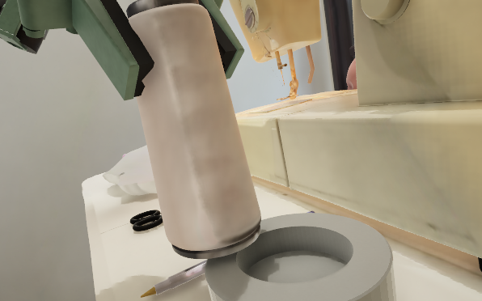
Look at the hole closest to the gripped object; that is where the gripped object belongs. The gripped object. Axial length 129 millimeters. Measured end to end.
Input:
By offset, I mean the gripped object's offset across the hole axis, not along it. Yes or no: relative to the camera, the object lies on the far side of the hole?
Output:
Yes
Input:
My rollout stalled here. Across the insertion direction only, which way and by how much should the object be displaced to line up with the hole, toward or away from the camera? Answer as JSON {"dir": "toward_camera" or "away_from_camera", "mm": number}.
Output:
{"dir": "toward_camera", "mm": 26.4}
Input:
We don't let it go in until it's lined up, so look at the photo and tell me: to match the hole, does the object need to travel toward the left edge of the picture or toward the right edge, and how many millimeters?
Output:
Toward the right edge, 38.5 mm
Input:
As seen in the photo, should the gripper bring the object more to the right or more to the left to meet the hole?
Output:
It should bring it more to the right.
